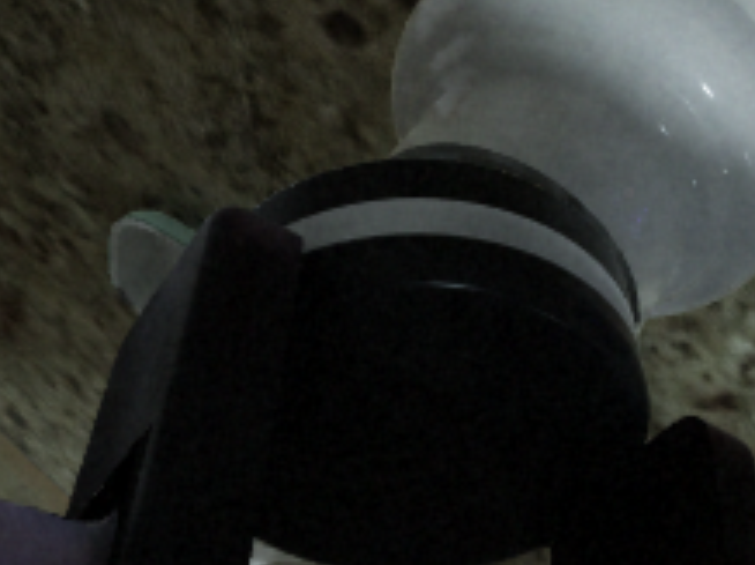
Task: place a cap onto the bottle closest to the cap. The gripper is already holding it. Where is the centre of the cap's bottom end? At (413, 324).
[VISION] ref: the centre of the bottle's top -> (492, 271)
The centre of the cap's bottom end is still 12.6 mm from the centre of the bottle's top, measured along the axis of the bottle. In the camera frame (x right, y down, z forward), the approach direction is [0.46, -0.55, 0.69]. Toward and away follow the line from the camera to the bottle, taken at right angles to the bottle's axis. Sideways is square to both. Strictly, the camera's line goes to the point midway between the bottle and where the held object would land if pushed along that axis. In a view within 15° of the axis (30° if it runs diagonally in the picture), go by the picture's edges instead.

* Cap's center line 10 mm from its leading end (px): (414, 408)
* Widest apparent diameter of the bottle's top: 313 px
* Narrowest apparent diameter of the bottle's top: 200 px
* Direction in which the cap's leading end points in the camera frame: [-0.04, -0.60, 0.80]
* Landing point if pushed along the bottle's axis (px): (474, 240)
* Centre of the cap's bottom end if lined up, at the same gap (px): (433, 356)
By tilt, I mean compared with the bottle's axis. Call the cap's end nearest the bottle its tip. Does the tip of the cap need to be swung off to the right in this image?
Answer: Yes.
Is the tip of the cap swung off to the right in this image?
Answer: No.
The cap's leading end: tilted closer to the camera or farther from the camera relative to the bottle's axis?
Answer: Farther
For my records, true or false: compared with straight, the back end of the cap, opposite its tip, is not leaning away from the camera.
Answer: True
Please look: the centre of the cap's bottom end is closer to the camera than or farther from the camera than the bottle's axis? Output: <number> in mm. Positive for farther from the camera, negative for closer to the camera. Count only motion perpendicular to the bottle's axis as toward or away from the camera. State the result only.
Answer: -2.2
